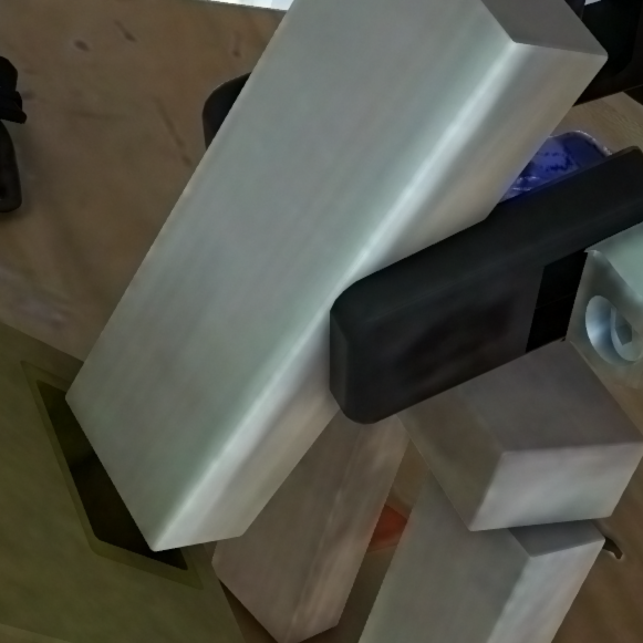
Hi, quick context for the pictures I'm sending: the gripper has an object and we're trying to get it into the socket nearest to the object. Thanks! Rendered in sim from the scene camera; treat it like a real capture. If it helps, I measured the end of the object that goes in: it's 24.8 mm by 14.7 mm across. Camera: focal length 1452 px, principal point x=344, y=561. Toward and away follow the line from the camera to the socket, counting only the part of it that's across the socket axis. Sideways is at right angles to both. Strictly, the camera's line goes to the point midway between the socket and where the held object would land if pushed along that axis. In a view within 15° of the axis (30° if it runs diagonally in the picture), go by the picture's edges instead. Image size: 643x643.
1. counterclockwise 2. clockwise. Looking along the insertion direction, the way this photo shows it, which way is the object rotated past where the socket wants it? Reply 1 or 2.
1

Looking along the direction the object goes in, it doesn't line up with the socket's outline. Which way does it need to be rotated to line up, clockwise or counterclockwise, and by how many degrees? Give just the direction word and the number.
clockwise 12

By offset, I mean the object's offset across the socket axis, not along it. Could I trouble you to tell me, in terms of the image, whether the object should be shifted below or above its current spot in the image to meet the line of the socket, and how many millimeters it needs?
Above, 2.8 mm

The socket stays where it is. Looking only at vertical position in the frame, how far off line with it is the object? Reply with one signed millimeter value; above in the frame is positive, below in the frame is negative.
-2.8 mm

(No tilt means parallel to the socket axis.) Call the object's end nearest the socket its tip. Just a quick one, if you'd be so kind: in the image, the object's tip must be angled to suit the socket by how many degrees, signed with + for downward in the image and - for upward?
-11°

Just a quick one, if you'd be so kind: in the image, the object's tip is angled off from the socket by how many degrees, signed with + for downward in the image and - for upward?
+11°

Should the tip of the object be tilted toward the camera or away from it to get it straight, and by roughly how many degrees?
Toward the camera, 18°

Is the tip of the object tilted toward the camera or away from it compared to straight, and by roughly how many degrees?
Away from the camera, 18°

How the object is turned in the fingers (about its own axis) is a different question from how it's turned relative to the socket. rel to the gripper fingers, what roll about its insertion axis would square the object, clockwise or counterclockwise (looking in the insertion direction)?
clockwise

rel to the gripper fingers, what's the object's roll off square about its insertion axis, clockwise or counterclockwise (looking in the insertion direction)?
counterclockwise

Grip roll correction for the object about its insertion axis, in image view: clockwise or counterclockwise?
clockwise
